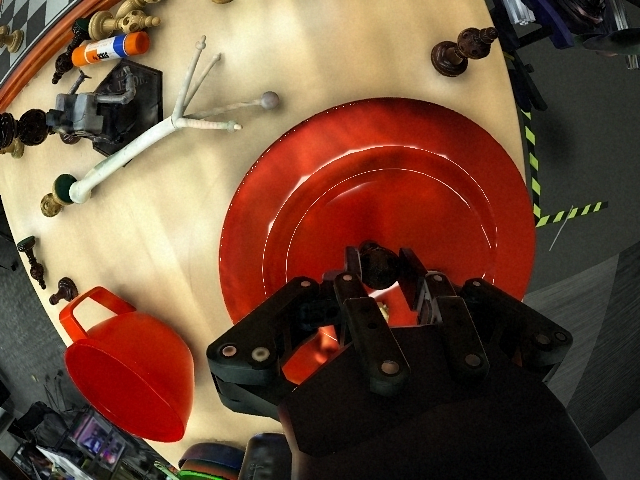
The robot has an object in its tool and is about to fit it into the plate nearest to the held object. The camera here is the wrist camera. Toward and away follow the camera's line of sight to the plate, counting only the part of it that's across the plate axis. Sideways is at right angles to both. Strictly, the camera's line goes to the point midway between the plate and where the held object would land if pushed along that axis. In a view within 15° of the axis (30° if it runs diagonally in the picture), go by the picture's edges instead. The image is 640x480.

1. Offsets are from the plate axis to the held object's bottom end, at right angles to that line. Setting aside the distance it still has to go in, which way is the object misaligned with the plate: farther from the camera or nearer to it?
Nearer

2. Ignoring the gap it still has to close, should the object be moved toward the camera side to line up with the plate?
No

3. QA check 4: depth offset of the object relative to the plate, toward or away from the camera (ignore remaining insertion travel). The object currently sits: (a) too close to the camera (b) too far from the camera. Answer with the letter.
a

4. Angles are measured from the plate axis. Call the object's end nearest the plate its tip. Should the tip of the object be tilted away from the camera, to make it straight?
No

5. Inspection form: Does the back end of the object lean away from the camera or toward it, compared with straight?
The back end leans 2° toward the camera.

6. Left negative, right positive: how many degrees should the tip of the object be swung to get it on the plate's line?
3°

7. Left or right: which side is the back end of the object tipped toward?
Right

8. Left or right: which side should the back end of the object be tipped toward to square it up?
Left

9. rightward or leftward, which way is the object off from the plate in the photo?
leftward

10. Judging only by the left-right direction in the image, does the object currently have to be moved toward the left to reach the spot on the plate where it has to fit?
No
